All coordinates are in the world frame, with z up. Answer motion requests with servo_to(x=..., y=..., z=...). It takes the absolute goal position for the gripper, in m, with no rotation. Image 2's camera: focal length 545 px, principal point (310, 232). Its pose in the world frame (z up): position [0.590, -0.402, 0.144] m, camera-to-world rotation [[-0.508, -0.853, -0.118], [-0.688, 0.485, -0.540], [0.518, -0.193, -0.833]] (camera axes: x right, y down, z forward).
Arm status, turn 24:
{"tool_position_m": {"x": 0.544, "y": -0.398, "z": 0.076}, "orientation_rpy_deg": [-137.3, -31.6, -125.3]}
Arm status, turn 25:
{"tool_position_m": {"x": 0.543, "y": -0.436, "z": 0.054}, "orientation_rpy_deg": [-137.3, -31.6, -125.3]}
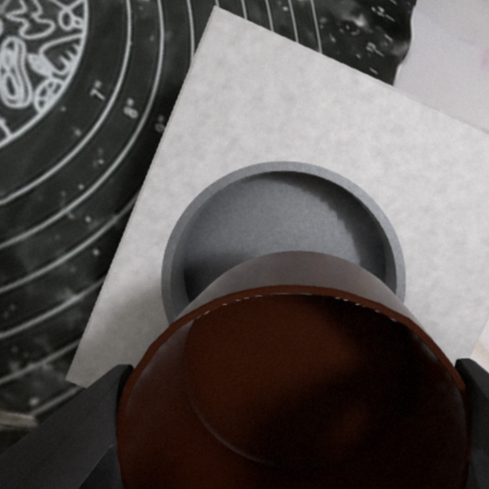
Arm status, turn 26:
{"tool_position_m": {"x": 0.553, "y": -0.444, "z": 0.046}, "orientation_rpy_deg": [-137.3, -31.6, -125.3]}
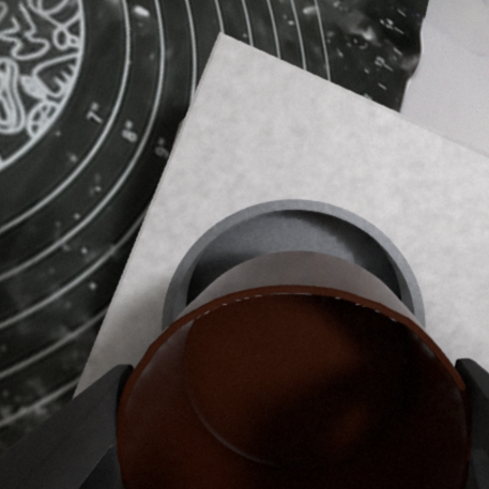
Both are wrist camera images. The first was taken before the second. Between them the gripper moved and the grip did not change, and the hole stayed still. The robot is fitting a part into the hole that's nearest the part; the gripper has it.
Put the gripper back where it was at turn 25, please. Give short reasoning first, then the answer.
Now at {"x": 0.553, "y": -0.444, "z": 0.046}
Move by {"x": -0.010, "y": 0.008, "z": 0.008}
x: 0.553 - 0.010 = 0.543
y: -0.444 + 0.008 = -0.436
z: 0.046 + 0.008 = 0.054
Answer: servo_to(x=0.543, y=-0.436, z=0.054)
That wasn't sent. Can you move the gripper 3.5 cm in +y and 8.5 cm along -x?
servo_to(x=0.468, y=-0.409, z=0.046)
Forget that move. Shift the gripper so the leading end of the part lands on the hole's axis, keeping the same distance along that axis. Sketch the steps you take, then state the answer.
Now at {"x": 0.553, "y": -0.444, "z": 0.046}
Move by {"x": 0.004, "y": -0.001, "z": 0.001}
x: 0.553 + 0.004 = 0.557
y: -0.444 - 0.001 = -0.445
z: 0.046 + 0.001 = 0.047
Answer: servo_to(x=0.557, y=-0.445, z=0.047)
